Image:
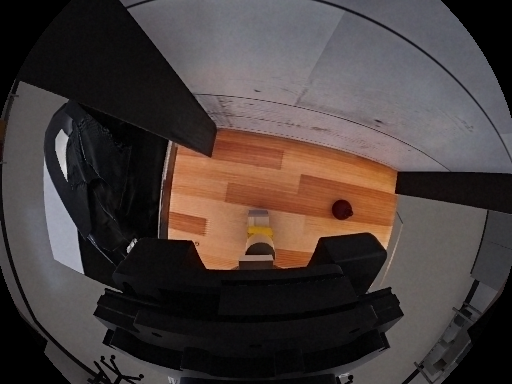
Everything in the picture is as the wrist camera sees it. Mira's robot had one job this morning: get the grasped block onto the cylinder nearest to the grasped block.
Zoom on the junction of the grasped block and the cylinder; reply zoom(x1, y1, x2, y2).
zoom(210, 230, 310, 330)
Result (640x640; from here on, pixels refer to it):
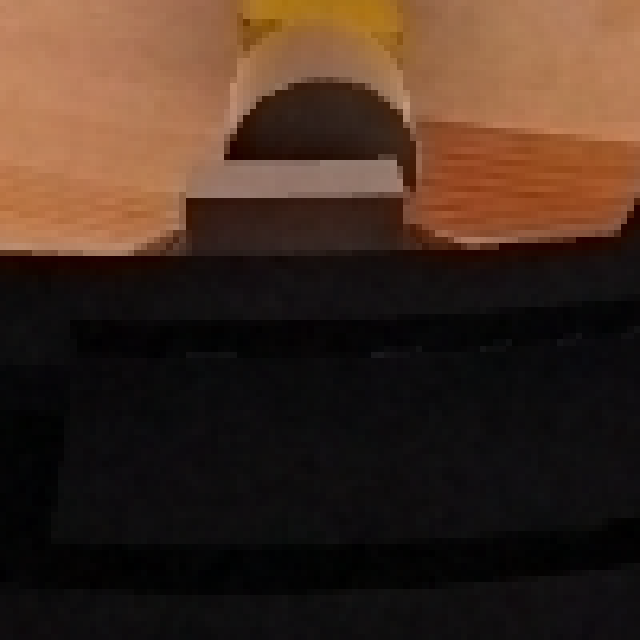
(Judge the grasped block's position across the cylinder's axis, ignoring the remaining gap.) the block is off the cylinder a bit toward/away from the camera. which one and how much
away, 7.4 mm
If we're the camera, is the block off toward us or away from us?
away from us
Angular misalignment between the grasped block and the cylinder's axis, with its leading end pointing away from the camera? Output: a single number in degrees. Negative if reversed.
5
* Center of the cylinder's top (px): (322, 168)
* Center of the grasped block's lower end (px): (294, 252)
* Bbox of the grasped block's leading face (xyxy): [188, 157, 396, 338]
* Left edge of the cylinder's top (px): (222, 170)
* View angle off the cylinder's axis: 25°
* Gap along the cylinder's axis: 13.5 mm
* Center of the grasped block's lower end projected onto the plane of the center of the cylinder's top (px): (293, 210)
